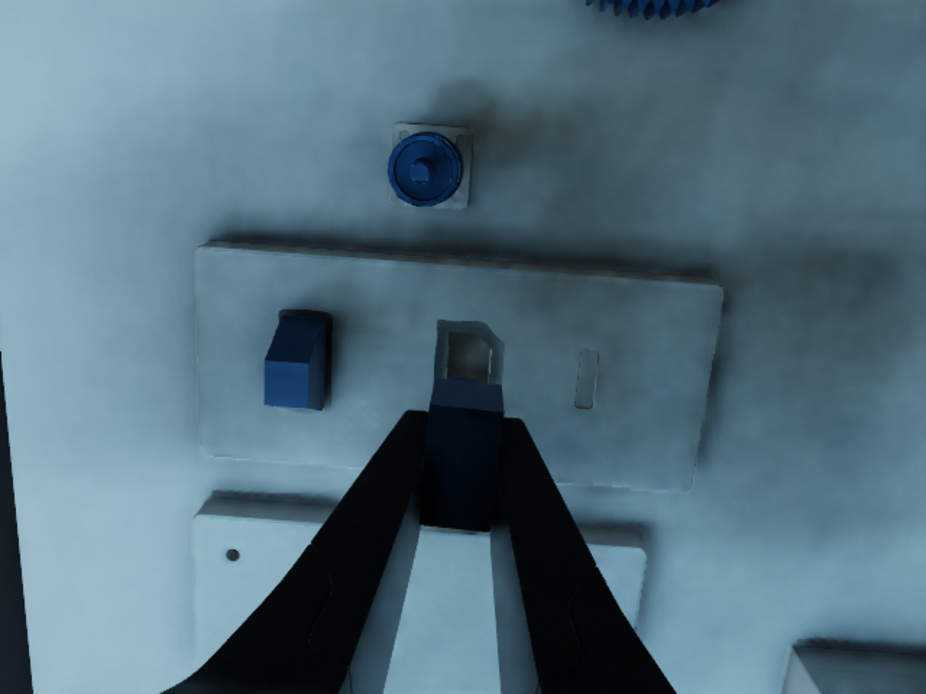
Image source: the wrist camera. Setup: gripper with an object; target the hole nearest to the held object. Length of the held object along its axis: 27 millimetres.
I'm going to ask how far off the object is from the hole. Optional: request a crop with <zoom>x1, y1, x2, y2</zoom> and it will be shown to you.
<zoom>340, 250, 630, 540</zoom>
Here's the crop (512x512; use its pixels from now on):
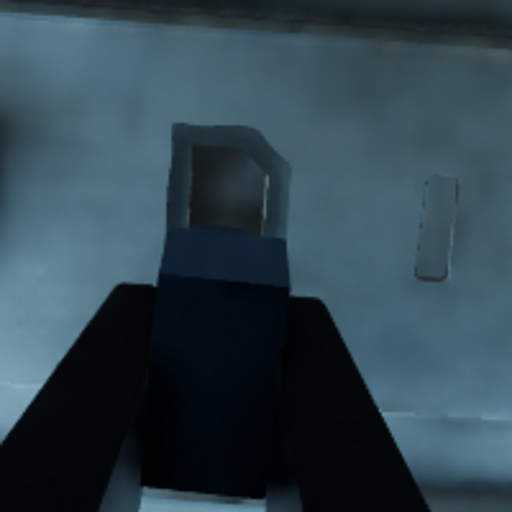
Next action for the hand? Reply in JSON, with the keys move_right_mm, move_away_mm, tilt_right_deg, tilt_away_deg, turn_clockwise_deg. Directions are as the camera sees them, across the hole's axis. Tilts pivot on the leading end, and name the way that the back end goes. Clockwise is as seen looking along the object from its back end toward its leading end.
{"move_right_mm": 0.2, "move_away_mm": -1.8, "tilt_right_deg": 0, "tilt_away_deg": 3, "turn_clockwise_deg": 0}
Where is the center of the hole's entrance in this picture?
(226, 216)
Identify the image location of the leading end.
(219, 297)
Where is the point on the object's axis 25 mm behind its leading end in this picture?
(212, 381)
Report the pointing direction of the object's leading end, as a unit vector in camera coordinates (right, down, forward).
[0.03, -0.22, 0.98]
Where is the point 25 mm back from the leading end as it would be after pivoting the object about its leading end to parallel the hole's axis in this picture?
(213, 393)
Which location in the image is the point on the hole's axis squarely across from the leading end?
(222, 282)
